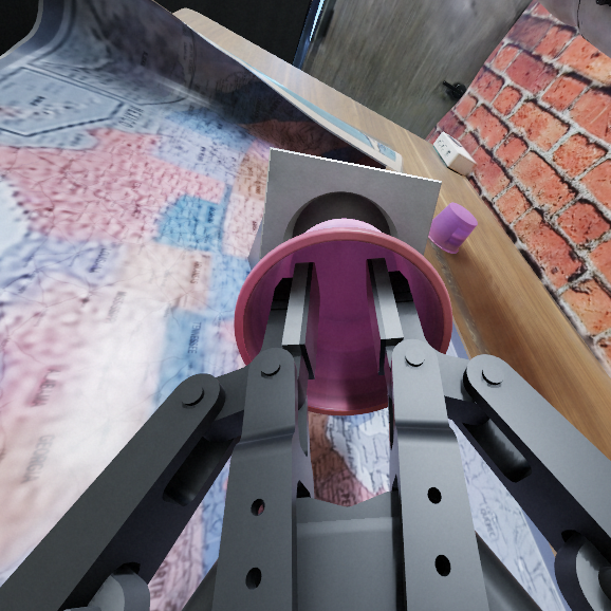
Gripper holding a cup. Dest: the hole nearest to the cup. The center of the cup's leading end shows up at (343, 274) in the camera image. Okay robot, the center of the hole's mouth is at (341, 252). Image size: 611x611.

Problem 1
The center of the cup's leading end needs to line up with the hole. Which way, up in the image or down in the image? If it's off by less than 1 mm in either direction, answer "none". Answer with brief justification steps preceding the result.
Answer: Leading end at (343, 274), hole at (341, 252)
Gap along the axis ≈ 21.8 mm
Pushed straight in, it lands at (343, 264)
Its miss has a component of 11.4 px down in the image
Scale that way ≈ 1.74 px/mm
Offset = 11.4 / 1.74 = 6.6 mm
=> up

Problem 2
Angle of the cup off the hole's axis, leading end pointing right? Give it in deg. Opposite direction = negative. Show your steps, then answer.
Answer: Leading end at (343, 274)
50 mm back along its center line: (344, 331)
If it were straight, that would be at (344, 314)
The difference has a component of 0.4 px right
At about 3.0 px/mm, that's 0.4 / 3.0 = 0.1 mm
Its back end leans asin(0.1 / 50) = 0° that way
=> 0

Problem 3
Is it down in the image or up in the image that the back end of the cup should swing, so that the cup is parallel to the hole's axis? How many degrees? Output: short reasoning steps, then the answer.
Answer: Leading end at (343, 274)
50 mm back along its center line: (344, 331)
If it were straight, that would be at (344, 314)
The difference has a component of 17.1 px down in the image
At about 2.75 px/mm, that's 17.1 / 2.75 = 6.2 mm
Its back end leans asin(6.2 / 50) = 7° that way, so its leading end points up in the image
=> 7° up
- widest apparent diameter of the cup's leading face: 113 px
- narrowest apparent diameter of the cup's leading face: 104 px
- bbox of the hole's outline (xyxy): [282, 191, 400, 307]
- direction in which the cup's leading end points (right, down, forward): [-0.03, -0.39, 0.92]
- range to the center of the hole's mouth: 16.4 cm
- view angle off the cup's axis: 23°
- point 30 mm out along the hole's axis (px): (341, 265)
